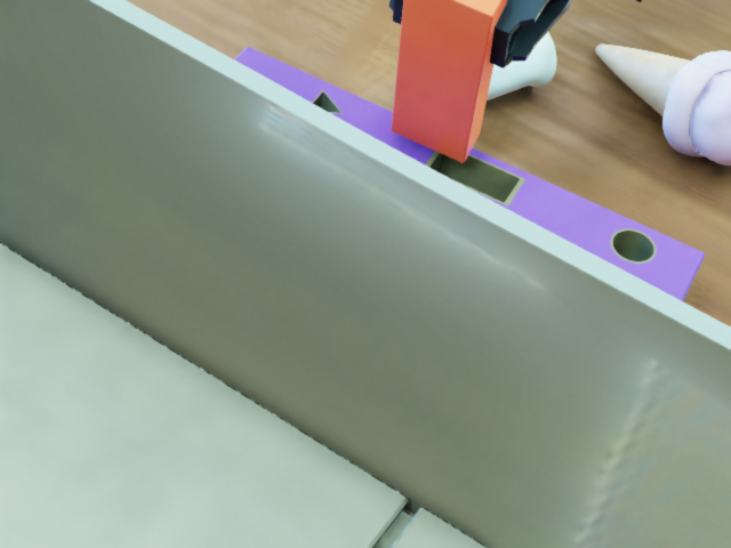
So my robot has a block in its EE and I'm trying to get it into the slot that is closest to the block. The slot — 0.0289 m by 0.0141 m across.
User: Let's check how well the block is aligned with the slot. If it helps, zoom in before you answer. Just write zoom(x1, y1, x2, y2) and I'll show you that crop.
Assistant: zoom(280, 0, 580, 300)
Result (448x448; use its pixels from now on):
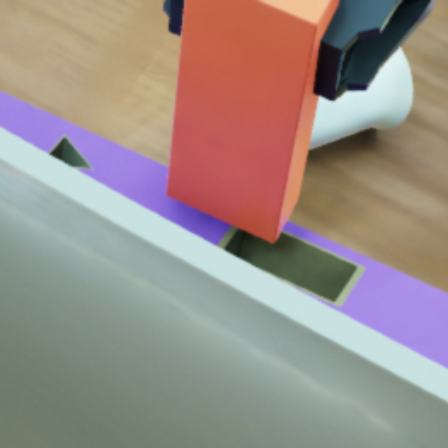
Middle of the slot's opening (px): (290, 258)
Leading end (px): (231, 198)
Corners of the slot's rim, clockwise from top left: (247, 216), (358, 266), (334, 302), (221, 250)
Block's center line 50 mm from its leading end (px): (249, 78)
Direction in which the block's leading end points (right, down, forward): [-0.03, 0.42, 0.91]
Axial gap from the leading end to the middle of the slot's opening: 4.1 mm
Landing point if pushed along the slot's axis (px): (228, 210)
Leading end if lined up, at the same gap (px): (293, 246)

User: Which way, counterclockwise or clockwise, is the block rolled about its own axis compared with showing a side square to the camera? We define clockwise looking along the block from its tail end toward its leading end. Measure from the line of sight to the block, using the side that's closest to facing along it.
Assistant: Clockwise

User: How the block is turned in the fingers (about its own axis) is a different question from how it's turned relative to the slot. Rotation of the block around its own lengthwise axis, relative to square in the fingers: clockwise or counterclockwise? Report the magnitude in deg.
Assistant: Clockwise, 0.7 degrees

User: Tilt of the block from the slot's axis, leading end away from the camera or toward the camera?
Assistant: Away

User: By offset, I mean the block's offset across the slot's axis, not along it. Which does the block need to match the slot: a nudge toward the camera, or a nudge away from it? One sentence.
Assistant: It needs a nudge toward the camera.

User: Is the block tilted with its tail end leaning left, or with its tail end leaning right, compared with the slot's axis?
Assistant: Left

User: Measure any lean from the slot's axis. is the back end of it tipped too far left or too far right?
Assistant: left
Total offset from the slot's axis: 19.9 mm
